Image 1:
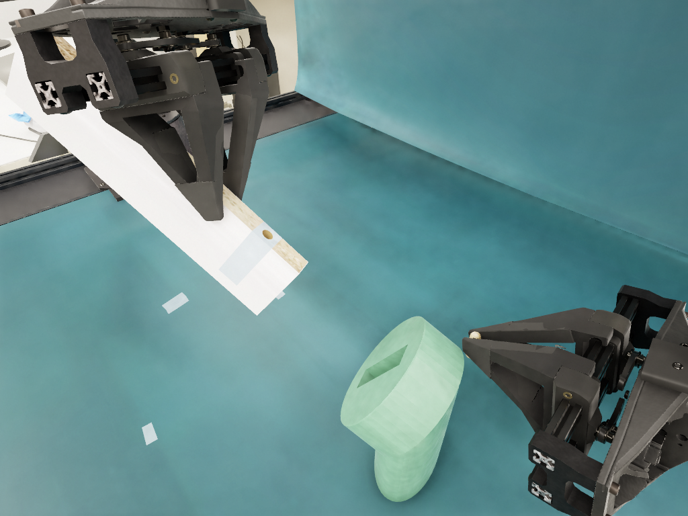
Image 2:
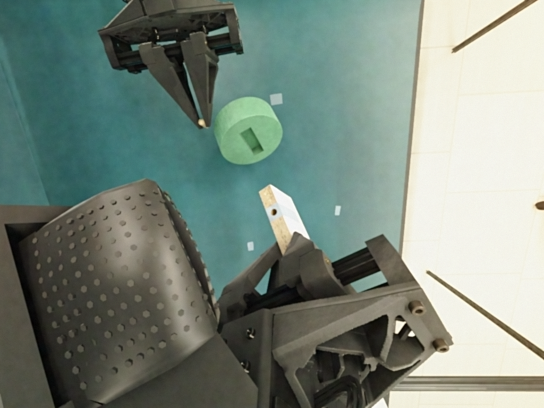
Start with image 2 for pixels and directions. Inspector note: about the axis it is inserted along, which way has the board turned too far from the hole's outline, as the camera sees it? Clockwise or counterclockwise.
counterclockwise
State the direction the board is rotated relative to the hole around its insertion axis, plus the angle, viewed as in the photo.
counterclockwise, 14°
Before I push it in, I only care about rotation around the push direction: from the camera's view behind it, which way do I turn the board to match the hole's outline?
Clockwise
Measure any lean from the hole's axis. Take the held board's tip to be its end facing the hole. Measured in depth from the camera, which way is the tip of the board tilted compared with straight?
Away from the camera
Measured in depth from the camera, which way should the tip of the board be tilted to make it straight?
Toward the camera
